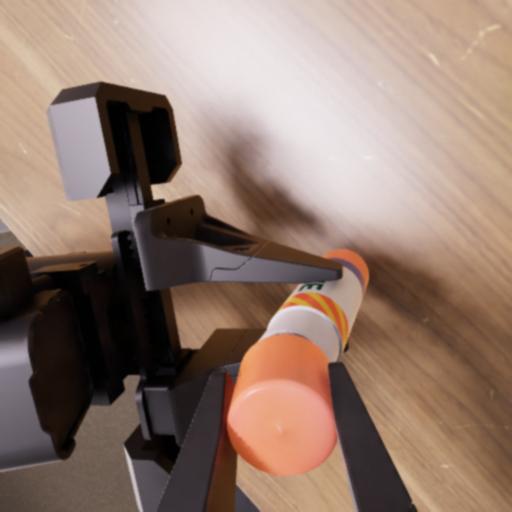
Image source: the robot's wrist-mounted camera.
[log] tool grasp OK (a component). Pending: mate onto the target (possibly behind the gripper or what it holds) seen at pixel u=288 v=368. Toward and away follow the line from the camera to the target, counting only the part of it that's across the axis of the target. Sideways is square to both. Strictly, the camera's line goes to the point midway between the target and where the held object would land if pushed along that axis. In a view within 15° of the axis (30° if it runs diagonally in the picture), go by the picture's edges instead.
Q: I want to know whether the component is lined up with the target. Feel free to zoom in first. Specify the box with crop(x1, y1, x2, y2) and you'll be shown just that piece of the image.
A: crop(180, 300, 330, 450)
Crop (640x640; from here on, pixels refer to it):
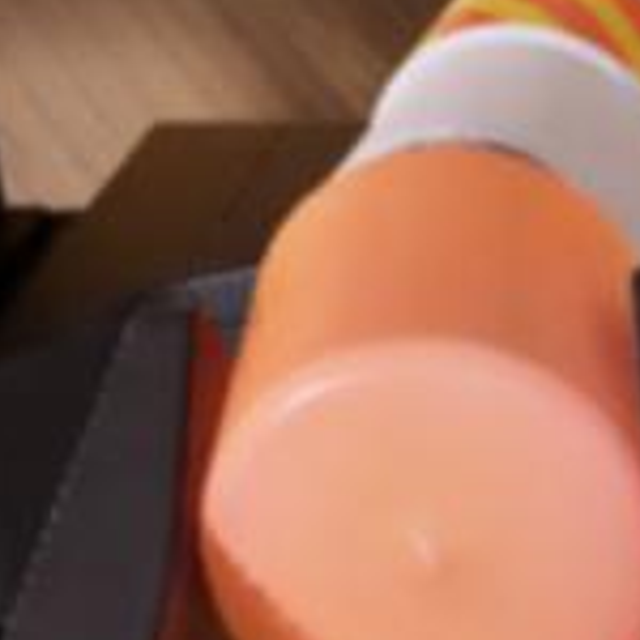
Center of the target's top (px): [463, 290]
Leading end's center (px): [451, 326]
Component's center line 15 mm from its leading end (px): [441, 457]
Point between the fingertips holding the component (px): [389, 313]
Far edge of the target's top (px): [395, 415]
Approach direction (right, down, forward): [0.34, -0.26, 0.90]
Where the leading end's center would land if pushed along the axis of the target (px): [470, 292]
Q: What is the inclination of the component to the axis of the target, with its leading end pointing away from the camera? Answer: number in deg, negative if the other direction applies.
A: +7
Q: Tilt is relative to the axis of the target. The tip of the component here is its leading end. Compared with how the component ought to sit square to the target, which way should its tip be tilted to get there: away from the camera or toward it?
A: Toward it
